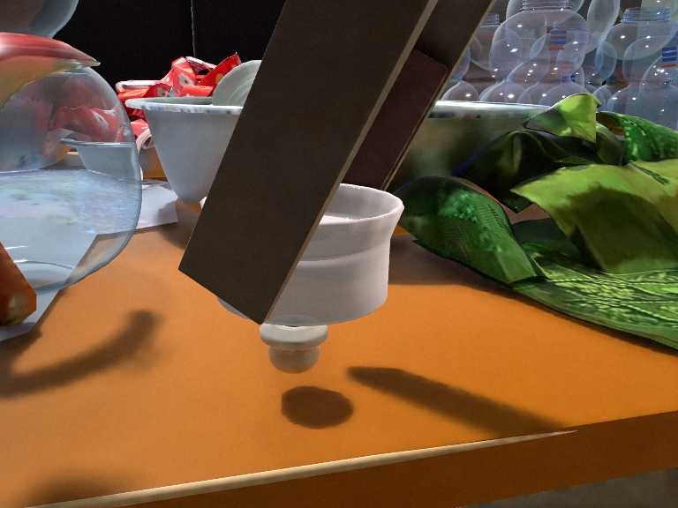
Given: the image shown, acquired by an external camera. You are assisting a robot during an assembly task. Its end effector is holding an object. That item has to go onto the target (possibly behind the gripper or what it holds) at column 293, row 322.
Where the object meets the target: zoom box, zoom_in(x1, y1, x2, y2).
zoom_in(180, 120, 420, 360)
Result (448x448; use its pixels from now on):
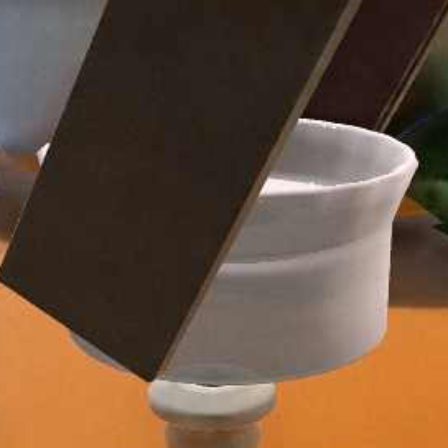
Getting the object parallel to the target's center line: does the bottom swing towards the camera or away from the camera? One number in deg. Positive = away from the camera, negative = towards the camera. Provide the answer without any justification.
-1
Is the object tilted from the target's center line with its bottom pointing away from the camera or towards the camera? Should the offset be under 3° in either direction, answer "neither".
neither
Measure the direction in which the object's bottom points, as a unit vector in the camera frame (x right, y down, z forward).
[-0.02, 0.95, 0.30]
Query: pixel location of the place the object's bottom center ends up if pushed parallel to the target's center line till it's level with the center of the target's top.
[228, 375]
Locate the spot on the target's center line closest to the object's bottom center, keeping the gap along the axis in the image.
[210, 322]
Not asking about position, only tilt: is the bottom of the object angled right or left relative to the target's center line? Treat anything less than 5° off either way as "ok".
ok
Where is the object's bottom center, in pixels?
[228, 320]
